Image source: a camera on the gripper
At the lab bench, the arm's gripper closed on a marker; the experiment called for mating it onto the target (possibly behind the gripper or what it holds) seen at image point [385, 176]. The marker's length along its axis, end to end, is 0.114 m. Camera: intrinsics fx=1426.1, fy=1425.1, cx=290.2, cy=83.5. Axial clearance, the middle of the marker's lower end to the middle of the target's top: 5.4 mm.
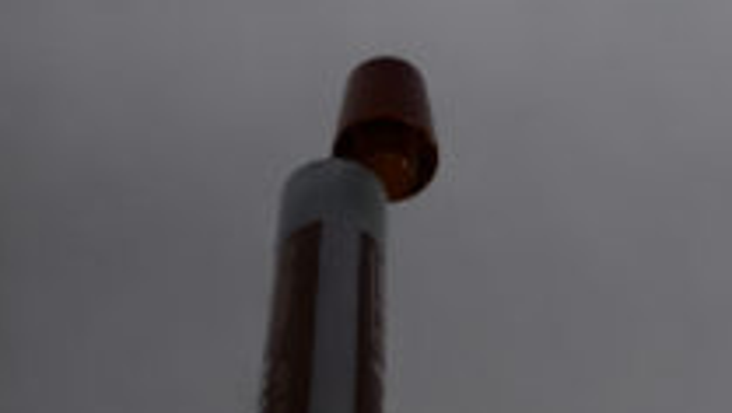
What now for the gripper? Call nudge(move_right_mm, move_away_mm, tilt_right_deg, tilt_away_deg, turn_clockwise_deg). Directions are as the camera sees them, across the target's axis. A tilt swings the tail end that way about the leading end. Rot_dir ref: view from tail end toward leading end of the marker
nudge(8.3, -1.8, 0, 1, 0)
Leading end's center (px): [333, 202]
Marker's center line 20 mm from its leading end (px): [329, 276]
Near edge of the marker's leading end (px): [334, 157]
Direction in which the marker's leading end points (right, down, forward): [0.06, -0.49, 0.87]
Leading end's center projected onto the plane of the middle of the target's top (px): [334, 184]
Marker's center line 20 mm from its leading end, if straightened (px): [330, 278]
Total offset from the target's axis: 8.5 mm
